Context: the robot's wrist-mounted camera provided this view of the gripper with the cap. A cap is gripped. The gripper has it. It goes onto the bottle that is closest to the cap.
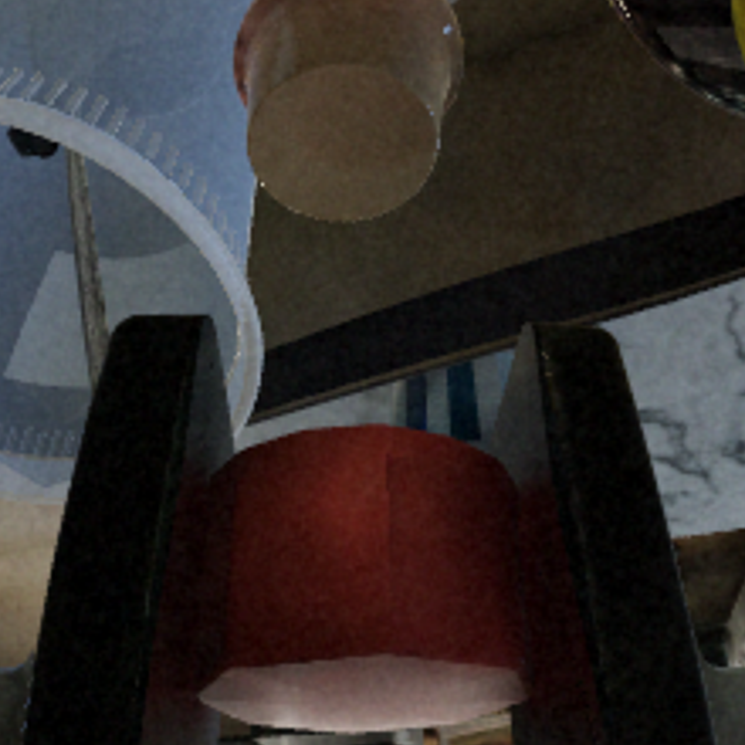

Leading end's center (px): (360, 512)
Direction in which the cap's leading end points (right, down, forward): [-0.06, -0.89, 0.45]
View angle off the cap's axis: 63 degrees
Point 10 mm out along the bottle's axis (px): (337, 208)
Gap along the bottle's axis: 33.2 mm
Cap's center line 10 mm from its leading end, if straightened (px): (361, 634)
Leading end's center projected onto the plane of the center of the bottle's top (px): (362, 237)
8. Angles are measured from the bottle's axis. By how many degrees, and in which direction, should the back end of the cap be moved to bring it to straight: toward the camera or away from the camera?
5°, toward the camera
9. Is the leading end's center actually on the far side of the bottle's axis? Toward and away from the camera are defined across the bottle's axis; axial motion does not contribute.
Yes
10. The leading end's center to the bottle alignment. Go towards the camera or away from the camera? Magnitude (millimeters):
Towards, 10.9 mm
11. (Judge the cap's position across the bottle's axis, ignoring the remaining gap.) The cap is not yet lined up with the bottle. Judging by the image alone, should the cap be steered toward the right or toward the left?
Toward the left
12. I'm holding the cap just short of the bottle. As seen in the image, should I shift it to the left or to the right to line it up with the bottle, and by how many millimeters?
To the left, 2.5 mm
